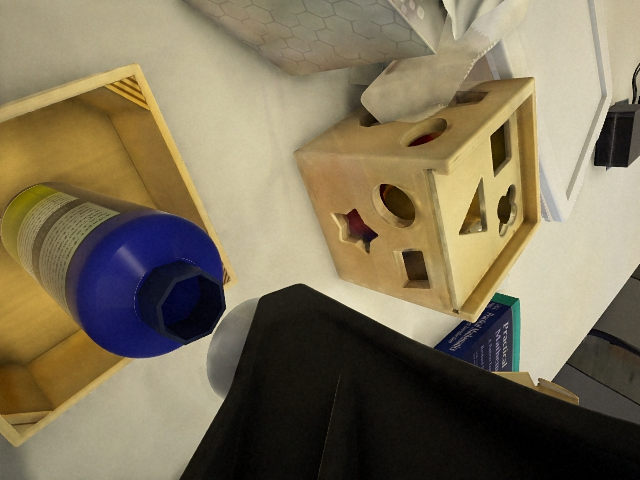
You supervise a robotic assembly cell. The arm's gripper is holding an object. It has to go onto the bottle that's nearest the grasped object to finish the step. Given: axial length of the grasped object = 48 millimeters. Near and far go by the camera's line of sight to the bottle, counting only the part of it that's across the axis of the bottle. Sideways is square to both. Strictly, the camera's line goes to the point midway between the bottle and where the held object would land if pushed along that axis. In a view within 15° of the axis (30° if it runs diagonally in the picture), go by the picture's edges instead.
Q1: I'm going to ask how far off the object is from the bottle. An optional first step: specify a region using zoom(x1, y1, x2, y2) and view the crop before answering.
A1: zoom(100, 240, 340, 480)
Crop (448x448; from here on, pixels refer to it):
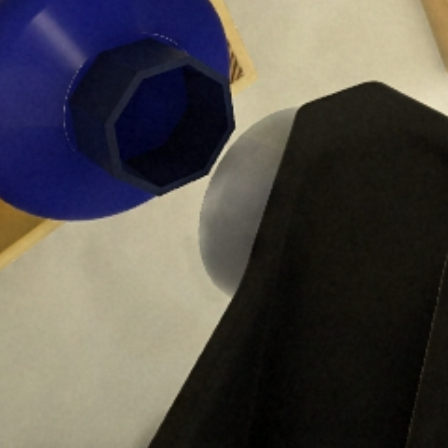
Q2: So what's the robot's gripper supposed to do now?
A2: Tilt the object's rear end 4 degrees toward the bottom of the picture, pivoting on its leading end. Move the object 1.7 mm toward the top of the picture and 6.1 mm toward the viewer. Then slide it straight on.
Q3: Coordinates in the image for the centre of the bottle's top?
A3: [174, 126]
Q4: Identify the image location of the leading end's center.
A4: [284, 204]
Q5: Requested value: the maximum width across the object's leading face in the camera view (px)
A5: 209
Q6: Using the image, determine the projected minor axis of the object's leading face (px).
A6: 145
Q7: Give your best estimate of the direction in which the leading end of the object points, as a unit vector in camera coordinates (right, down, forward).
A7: [-0.72, -0.11, 0.68]
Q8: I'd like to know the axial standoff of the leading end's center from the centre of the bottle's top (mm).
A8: 25.3
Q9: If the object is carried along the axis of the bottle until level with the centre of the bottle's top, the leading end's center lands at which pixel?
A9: [195, 150]
